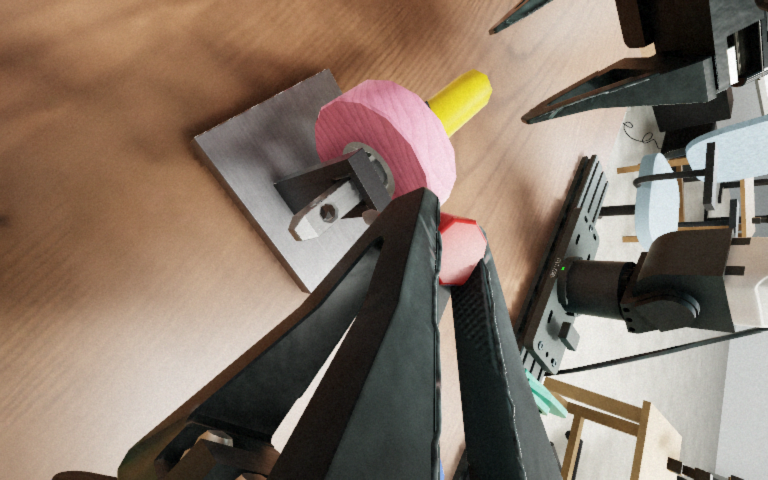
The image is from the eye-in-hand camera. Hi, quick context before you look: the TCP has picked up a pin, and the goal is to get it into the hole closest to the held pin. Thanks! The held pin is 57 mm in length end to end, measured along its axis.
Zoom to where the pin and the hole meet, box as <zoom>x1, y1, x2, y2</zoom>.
<zoom>290, 170, 390, 270</zoom>
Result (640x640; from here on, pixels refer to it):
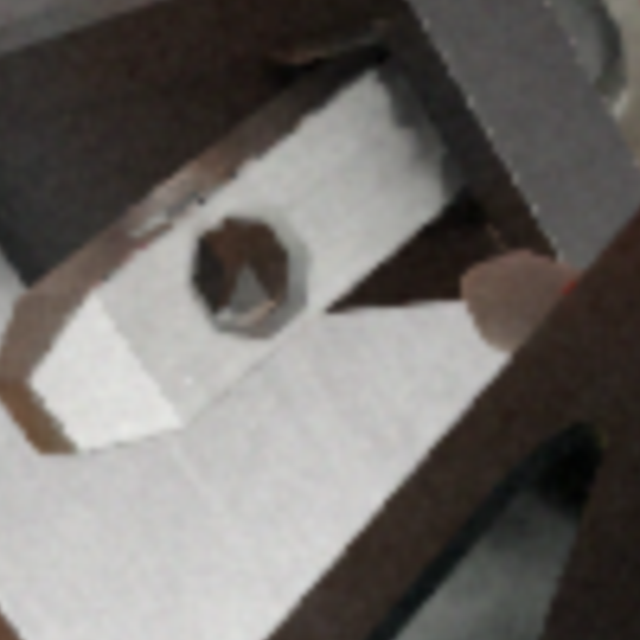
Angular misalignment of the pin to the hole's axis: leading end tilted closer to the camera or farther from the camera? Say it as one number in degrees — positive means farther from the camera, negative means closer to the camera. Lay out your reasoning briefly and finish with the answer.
Leading end at [479, 287]
10 mm back along its center line: [548, 315]
If it were straight, that would be at [590, 276]
The difference has a component of 40.0 px closer to the camera
At about 15.09 px/mm, that's 40.0 / 15.09 = 2.7 mm
Its rear end leans asin(2.7 / 10) = 16° that way, so its leading end points farther from the camera
=> 16
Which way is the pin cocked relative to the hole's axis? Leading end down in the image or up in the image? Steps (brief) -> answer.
Leading end at [479, 287]
10 mm back along its center line: [548, 315]
If it were straight, that would be at [590, 276]
The difference has a component of 33.7 px down in the image
At about 19.14 px/mm, that's 33.7 / 19.14 = 1.8 mm
Its rear end leans asin(1.8 / 10) = 10° that way, so its leading end points up in the image
=> Up
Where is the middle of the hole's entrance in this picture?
[249, 268]
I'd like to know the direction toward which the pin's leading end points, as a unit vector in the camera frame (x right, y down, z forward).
[-0.41, -0.21, 0.89]
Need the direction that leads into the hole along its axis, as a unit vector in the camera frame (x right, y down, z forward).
[-0.62, 0.00, 0.78]
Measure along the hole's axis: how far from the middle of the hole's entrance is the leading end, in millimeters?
25.4 mm
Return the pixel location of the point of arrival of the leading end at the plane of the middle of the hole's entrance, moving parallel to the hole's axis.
[253, 310]
